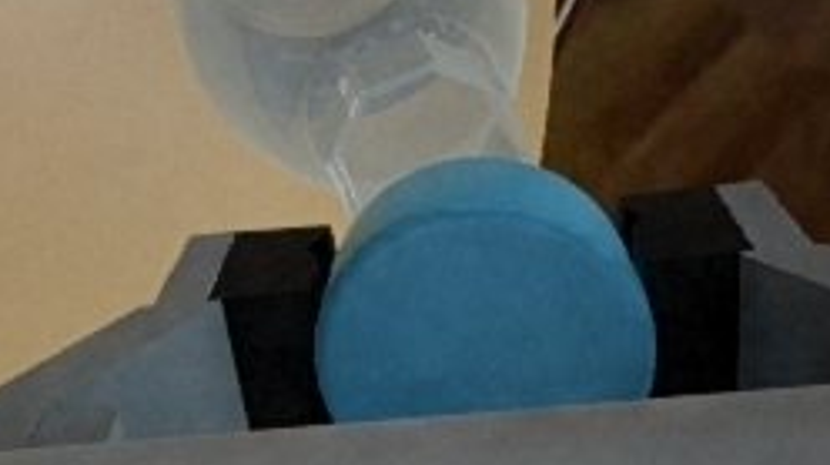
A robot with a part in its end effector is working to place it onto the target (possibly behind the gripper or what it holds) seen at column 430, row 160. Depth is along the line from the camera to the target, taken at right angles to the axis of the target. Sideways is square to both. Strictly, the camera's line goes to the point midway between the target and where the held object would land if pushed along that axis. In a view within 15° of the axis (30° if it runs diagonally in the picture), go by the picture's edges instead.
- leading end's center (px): x=480, y=295
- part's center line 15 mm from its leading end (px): x=484, y=365
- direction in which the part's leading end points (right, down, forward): [0.04, -0.31, 0.95]
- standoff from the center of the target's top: 24 mm
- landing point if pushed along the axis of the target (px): x=431, y=195
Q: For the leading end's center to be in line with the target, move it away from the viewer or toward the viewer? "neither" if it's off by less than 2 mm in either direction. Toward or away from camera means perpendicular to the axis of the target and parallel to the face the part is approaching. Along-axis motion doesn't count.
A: toward
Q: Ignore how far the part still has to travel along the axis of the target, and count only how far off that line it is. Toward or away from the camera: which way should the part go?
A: Toward the camera
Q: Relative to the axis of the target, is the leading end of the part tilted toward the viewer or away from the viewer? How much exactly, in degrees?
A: away, 13.2°
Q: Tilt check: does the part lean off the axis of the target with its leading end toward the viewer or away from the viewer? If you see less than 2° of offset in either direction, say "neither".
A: away
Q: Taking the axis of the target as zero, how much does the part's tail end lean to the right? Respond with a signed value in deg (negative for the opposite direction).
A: -8.9
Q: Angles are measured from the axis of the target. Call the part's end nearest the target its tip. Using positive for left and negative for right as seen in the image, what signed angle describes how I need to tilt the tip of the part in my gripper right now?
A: 8.9°
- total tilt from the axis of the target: 15.9°
